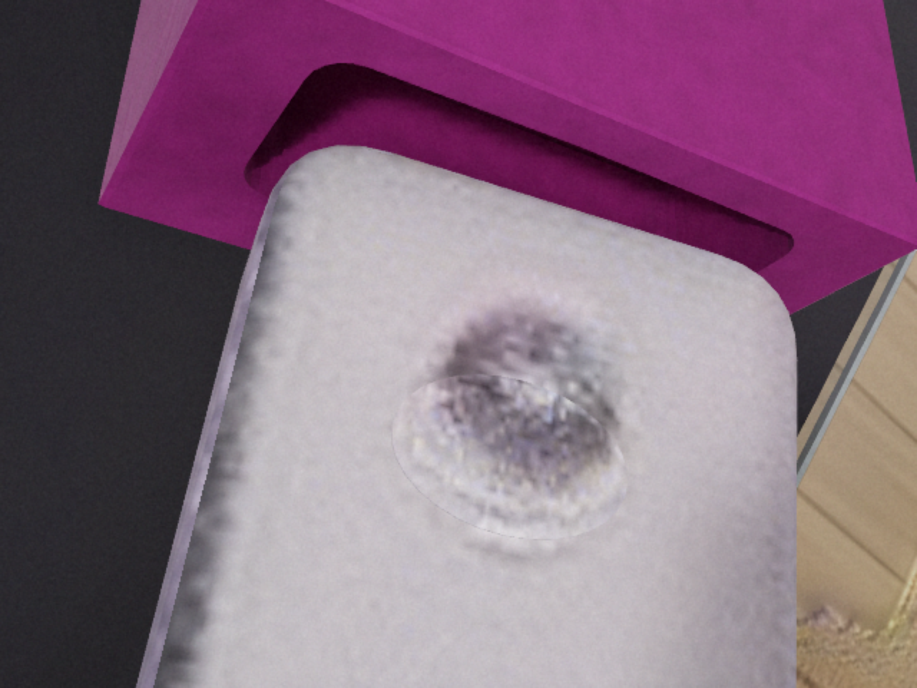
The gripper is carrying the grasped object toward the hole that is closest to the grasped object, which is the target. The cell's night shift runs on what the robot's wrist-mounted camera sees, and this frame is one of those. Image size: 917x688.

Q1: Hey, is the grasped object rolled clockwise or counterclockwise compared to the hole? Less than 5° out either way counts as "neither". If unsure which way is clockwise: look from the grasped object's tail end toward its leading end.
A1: Counterclockwise

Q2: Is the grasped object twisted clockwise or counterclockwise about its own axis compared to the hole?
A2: Counterclockwise

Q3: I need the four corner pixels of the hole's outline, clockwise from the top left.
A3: x=326, y=47, x=814, y=239, x=667, y=324, x=231, y=185

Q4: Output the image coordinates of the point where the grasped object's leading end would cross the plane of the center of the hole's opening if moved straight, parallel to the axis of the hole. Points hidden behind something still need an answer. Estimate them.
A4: x=528, y=211

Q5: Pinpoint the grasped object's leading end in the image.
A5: x=528, y=239

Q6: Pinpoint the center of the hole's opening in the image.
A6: x=530, y=212

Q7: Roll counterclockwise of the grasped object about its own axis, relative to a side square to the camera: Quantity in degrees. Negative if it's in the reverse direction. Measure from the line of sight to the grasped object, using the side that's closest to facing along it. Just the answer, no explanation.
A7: -18

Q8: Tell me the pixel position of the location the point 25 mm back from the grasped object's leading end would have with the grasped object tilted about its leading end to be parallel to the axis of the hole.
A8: x=527, y=409

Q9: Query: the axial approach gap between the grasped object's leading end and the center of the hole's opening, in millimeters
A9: 4

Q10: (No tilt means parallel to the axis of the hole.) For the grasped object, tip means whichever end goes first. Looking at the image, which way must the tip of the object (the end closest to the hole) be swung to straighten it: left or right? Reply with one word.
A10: left

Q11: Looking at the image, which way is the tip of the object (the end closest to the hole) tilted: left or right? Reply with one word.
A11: right

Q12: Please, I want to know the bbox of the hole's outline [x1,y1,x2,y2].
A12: [231, 47, 814, 324]

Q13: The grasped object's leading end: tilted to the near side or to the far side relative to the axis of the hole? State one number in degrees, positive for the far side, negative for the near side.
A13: 0

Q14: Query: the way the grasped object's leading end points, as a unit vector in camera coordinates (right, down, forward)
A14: [0.14, -0.89, 0.42]

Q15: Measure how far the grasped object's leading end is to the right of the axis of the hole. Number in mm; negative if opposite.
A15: 0
